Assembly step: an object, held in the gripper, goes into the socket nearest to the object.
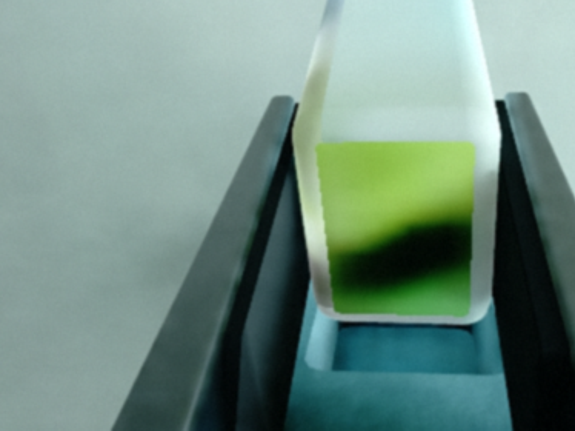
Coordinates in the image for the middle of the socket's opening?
(404, 287)
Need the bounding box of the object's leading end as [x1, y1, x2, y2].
[322, 131, 483, 329]
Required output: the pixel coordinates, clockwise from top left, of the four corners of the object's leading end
(348, 132), (459, 131), (483, 329), (322, 325)
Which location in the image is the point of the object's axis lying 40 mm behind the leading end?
(396, 43)
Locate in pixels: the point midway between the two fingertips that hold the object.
(399, 165)
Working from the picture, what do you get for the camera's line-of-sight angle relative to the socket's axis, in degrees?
65°
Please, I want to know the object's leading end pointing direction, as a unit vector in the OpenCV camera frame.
[0.08, 0.87, 0.48]
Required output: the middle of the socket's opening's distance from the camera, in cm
14.9 cm
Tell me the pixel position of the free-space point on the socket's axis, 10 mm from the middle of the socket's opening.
(403, 242)
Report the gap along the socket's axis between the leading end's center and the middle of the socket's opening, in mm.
17.6 mm
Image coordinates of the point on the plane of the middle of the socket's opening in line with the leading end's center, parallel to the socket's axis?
(403, 291)
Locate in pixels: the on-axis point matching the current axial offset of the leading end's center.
(402, 208)
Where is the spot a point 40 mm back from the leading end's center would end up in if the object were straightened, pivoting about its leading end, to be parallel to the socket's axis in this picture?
(399, 21)
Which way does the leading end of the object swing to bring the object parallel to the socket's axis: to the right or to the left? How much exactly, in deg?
left, 1°
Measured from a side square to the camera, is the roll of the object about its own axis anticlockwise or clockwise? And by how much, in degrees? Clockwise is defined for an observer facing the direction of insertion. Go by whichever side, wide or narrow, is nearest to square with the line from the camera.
clockwise, 2°
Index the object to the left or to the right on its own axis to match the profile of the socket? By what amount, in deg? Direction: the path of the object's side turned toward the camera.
right, 1°
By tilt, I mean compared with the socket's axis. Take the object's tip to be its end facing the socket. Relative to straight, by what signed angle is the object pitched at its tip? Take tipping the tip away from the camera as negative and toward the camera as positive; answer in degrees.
-23°
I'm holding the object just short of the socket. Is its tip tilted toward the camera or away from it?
Away from the camera.
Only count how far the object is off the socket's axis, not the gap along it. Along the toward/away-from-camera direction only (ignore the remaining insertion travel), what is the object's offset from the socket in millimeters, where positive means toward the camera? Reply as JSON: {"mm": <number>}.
{"mm": 1.9}
